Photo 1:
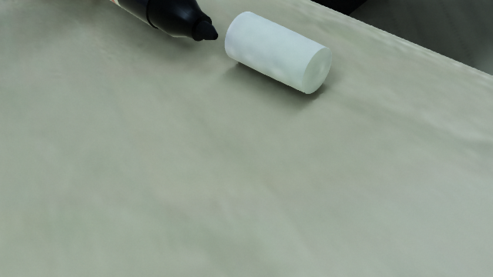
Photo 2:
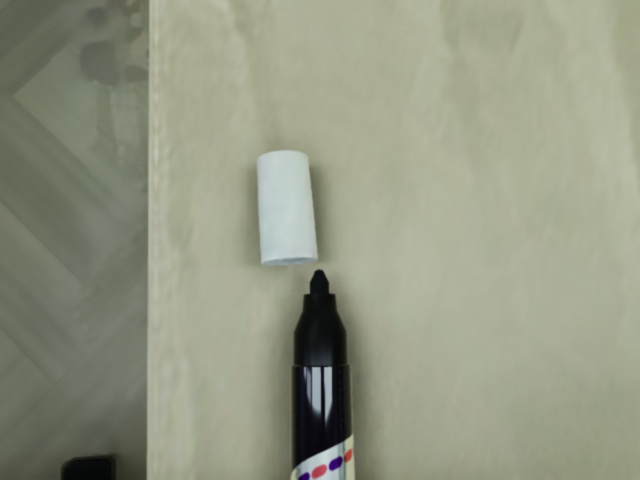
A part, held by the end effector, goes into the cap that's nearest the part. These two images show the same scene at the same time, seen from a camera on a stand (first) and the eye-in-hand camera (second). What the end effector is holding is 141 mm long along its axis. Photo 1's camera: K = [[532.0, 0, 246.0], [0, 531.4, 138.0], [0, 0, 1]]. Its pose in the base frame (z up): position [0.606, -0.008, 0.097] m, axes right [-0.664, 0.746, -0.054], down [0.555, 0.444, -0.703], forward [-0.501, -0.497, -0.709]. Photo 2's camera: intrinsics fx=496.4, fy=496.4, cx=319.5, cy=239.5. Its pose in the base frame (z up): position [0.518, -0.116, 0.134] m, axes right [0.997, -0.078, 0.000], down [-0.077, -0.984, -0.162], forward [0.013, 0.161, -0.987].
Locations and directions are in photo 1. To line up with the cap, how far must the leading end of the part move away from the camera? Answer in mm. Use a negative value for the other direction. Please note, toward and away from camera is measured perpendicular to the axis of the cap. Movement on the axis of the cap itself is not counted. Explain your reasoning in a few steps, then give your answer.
Photo 1: leading end at (216, 37), cap at (241, 35)
Photo 2: leading end at (319, 269), cap at (289, 261)
Let g be the gap along the axis, d the offset away from photo 1's camera, and s the offset downward in photo 1
s ≈ 3.6 mm
In photo 1 it looks 6.2 mm out along the axis: 0.82 g - 0.58 d + 0.01 s = 6.2
In photo 2 it looks 2.4 mm out along the axis: 0.99 g + 0.09 d + 0.09 s = 2.4
Solving: g = 2.7 mm, d = -6.8 mm
=> 6.8
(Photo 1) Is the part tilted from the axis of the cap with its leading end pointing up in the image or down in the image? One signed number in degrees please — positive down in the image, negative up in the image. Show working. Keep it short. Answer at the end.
Leading end at (216, 37)
20 mm back along its center line: (172, 10)
If it were straight, that would be at (169, 14)
The difference has a component of 4.1 px up in the image
At about 3.32 px/mm, that's 4.1 / 3.32 = 1.2 mm
Its back end leans asin(1.2 / 20) = 3° that way, so its leading end points down in the image
=> 3
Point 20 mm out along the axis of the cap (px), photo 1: (193, 12)
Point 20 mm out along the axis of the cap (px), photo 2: (295, 340)
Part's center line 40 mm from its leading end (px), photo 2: (321, 437)
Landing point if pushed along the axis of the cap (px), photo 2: (318, 258)
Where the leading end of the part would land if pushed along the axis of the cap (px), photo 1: (223, 40)
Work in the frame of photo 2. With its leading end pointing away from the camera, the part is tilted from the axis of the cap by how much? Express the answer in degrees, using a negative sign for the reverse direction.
1
